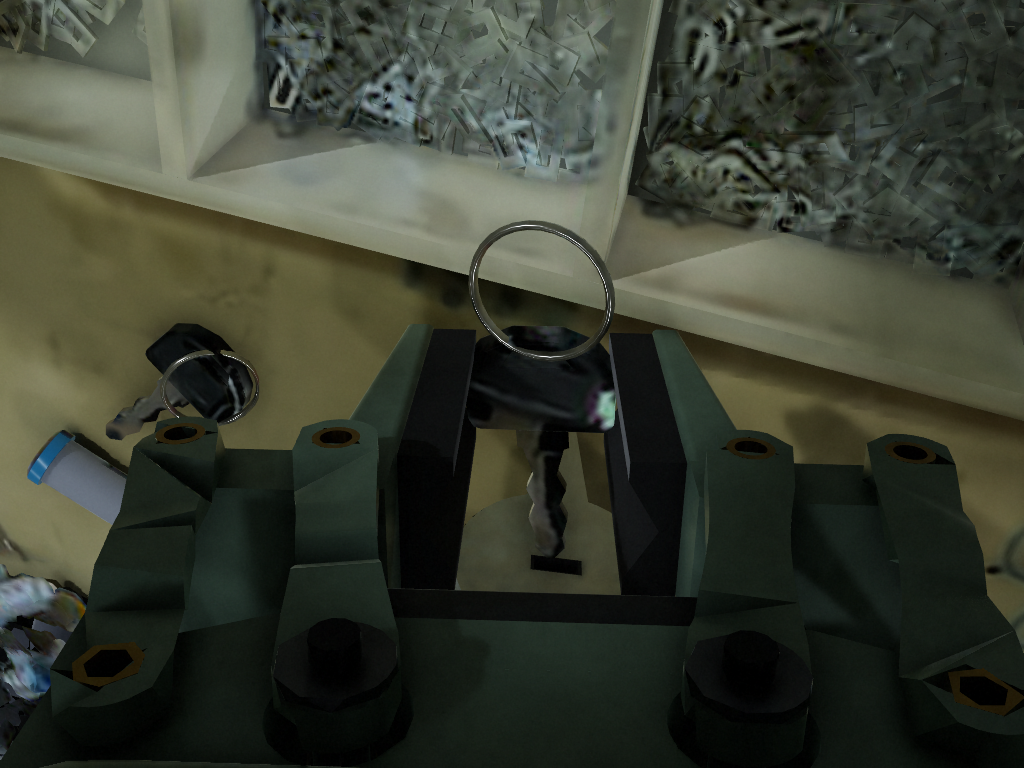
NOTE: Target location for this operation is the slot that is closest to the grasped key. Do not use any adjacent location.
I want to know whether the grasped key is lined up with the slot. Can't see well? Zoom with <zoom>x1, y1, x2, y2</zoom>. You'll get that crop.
<zoom>510, 450, 650, 590</zoom>
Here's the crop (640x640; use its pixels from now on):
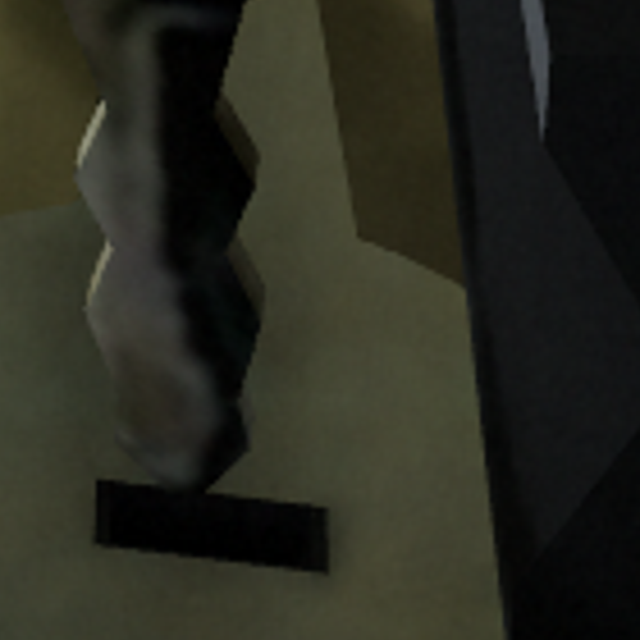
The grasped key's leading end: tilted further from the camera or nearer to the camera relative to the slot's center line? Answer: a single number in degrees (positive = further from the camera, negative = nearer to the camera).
+3
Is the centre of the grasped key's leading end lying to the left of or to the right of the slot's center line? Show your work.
Leading end at [187, 475], slot at [211, 525]
Gap along the axis ≈ 3.1 mm
Pushed straight in, it lands at [177, 523]
Its miss has a component of 33.9 px to the left
Scale that way ≈ 22.44 px/mm
Offset = 33.9 / 22.44 = 1.5 mm
So: Left
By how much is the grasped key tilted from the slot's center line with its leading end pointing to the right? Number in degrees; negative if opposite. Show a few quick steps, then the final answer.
Leading end at [187, 475]
20 mm back along its center line: [165, 149]
If it were straight, that would be at [256, 143]
The difference has a component of 87.4 px to the left
At about 24.02 px/mm, that's 87.4 / 24.02 = 3.6 mm
Its tail end leans asin(3.6 / 20) = 10° that way, so its leading end points to the right
So: +10
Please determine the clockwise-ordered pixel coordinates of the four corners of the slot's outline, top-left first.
[111, 484], [312, 509], [312, 567], [108, 542]
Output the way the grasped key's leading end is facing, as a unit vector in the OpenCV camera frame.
[0.07, 0.78, 0.62]
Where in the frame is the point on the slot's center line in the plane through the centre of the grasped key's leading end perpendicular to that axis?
[221, 477]
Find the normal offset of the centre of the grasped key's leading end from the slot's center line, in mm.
1.5
